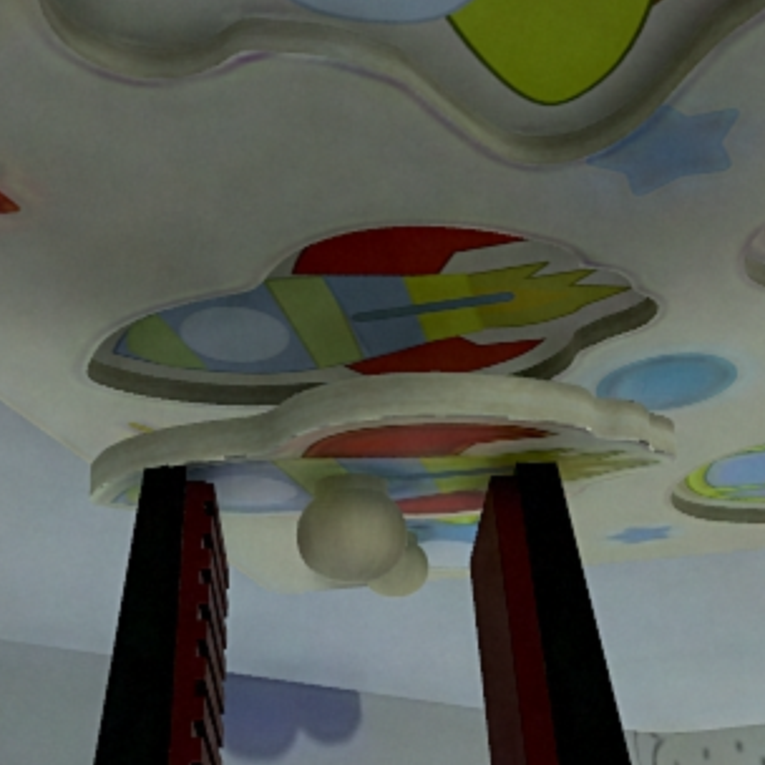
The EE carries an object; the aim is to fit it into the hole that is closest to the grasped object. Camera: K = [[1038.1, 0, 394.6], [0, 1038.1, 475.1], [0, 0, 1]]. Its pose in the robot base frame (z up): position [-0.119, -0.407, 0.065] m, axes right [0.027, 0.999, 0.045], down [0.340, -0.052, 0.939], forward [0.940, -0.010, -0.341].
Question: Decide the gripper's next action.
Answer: Swing the object's tail end 5° toward the camera, pivoting on its leading end. Shift the object 0.6 mm left. Then push it straight in.
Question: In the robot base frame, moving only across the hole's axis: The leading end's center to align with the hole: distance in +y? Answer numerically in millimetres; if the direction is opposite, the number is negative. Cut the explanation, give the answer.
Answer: -0.6
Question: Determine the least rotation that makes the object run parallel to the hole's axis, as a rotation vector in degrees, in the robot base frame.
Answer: [-1, -5, 0]
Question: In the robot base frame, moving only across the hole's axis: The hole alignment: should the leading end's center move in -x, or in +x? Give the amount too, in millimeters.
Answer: 0.0 mm
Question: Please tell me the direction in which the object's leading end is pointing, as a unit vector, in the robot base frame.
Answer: [-0.09, 0.01, -1.00]
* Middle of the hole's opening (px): (366, 340)
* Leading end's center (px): (375, 443)
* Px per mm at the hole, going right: 8.0
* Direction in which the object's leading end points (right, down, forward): [-0.03, -0.97, 0.26]
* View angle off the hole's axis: 63°
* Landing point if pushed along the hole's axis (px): (370, 340)
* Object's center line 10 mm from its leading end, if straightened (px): (378, 523)
